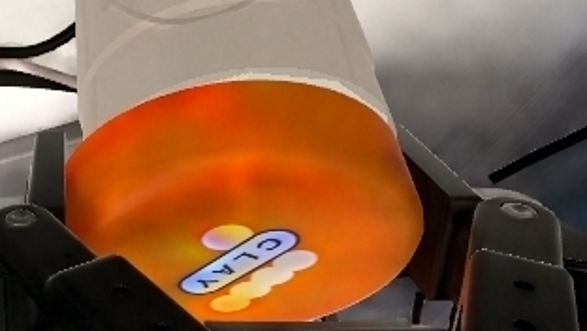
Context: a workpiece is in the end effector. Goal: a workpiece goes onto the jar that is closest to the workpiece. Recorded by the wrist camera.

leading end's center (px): [223, 189]
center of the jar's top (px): [236, 174]
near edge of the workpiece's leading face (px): [201, 83]
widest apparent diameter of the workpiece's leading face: 343 px
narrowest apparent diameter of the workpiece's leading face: 185 px
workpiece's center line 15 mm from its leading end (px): [234, 251]
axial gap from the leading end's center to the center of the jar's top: 3.2 mm
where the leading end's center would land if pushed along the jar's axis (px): [221, 177]
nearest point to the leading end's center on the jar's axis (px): [238, 186]
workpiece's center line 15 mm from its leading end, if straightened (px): [234, 250]
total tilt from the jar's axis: 1°
